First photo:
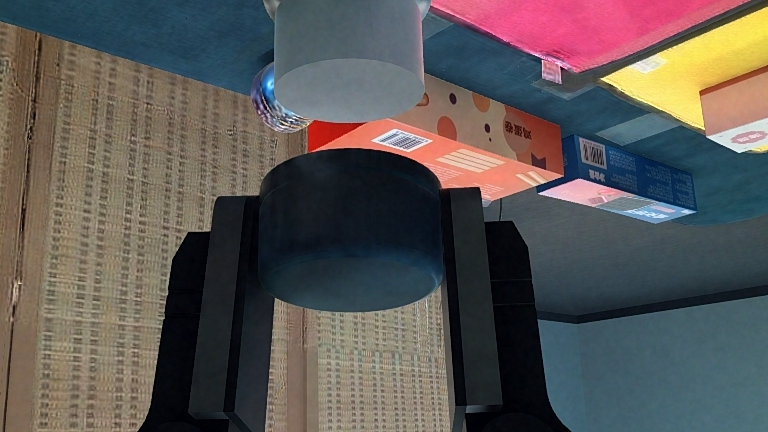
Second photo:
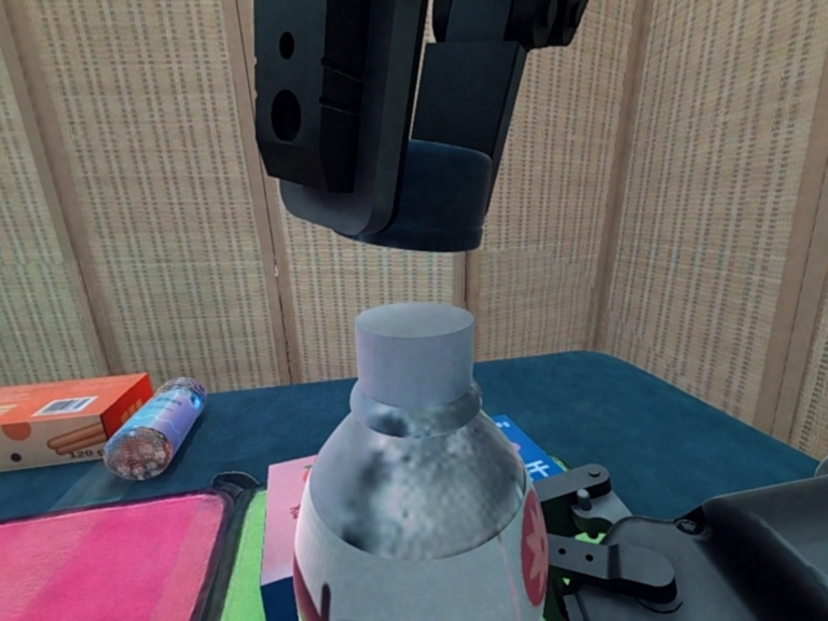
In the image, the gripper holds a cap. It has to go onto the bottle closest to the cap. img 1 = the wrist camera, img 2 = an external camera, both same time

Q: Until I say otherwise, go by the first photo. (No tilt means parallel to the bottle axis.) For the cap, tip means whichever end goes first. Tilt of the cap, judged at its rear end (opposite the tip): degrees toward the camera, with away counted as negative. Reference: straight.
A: 8.5°
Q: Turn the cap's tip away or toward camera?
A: toward
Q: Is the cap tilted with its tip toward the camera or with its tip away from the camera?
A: It's tilted 8.5° with its tip away from the camera.
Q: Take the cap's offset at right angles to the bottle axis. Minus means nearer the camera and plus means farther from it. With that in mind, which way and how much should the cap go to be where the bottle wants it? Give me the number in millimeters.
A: -1.8 mm
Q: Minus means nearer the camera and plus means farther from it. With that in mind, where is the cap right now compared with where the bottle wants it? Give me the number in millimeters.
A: +1.8 mm
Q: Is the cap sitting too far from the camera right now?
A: Yes
